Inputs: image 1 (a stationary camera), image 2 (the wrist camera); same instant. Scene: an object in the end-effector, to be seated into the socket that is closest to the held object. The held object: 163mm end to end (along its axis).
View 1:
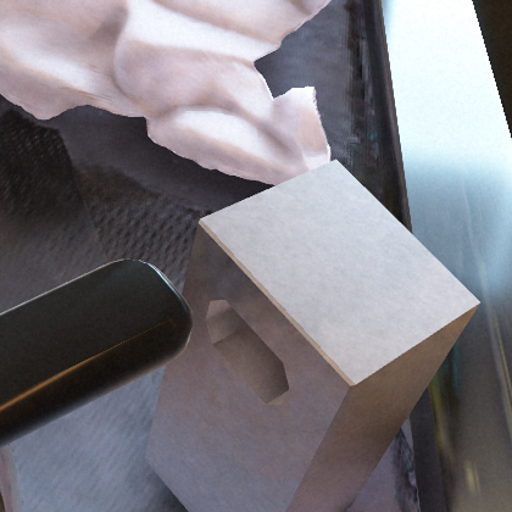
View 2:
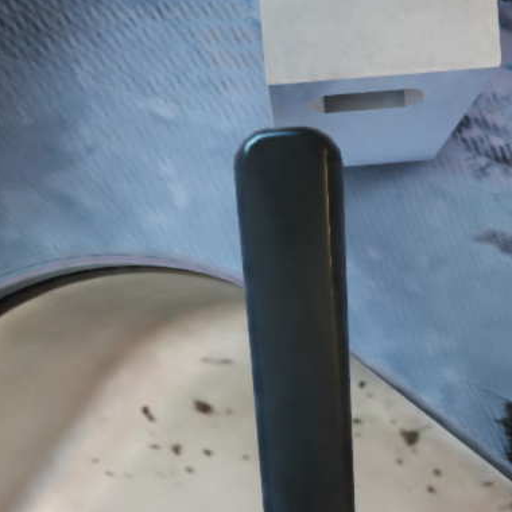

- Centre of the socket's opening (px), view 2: (367, 101)
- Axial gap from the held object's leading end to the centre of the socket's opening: 3.9 mm
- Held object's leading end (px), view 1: (173, 295)
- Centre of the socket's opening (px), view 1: (245, 353)
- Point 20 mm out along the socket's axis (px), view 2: (376, 222)
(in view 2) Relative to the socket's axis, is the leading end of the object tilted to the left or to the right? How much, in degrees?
Right, 1°
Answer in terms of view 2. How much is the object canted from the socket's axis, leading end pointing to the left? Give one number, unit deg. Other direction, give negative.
-1
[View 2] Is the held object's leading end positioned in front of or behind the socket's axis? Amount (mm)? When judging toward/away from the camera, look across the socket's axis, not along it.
In front, 2.6 mm
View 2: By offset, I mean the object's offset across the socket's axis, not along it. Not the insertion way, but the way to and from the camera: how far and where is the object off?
2.6 mm too close to the camera
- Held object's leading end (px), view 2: (285, 129)
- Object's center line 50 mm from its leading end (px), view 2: (303, 434)
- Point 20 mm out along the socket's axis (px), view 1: (139, 413)
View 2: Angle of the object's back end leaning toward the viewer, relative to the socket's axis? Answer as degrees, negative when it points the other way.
-1
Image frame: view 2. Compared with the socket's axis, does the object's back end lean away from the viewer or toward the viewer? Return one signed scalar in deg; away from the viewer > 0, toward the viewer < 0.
1
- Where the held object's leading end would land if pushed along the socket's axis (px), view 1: (193, 285)
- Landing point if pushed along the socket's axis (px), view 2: (283, 105)
